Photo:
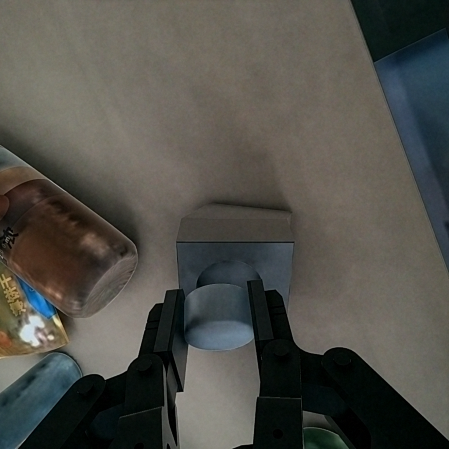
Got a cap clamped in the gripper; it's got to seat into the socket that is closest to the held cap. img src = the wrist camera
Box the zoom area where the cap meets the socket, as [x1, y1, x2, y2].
[140, 180, 340, 380]
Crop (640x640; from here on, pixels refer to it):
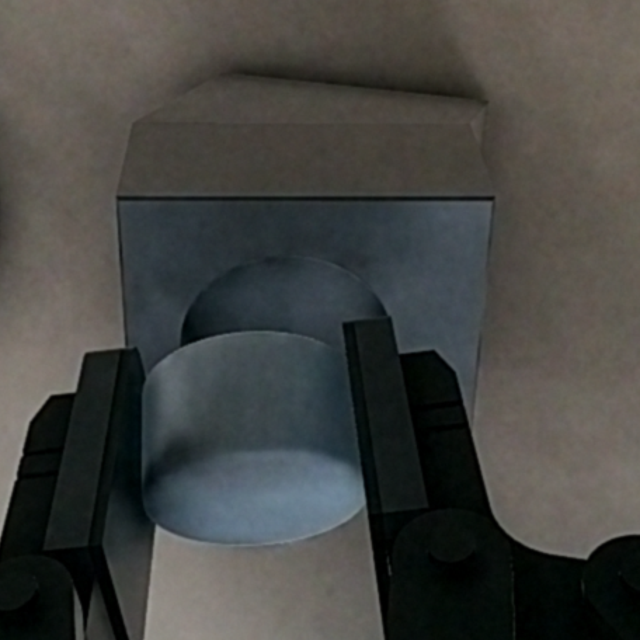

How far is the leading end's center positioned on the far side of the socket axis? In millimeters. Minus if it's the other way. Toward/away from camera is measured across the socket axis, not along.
-9.5

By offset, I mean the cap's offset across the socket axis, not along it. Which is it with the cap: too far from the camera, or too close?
Too close to the camera, 9.5 mm.

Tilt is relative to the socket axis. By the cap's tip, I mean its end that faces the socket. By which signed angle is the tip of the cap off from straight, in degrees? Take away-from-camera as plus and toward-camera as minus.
-23°

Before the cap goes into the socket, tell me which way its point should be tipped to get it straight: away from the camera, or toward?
Away

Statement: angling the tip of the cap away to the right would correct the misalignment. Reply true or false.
true

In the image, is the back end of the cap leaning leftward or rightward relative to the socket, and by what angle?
Rightward, 4°

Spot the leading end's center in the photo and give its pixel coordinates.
(250, 384)

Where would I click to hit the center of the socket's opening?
(286, 345)

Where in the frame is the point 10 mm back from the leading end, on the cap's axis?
(254, 452)

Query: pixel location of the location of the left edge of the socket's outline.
(180, 346)

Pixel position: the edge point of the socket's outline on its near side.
(286, 255)

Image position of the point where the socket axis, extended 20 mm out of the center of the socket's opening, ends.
(288, 430)

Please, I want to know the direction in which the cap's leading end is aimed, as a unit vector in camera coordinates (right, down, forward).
[-0.07, -0.76, 0.64]

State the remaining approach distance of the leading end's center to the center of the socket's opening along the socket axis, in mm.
21.8 mm

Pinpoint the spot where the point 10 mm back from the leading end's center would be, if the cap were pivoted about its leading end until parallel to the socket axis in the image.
(249, 433)

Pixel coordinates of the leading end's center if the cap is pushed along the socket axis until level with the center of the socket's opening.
(251, 295)
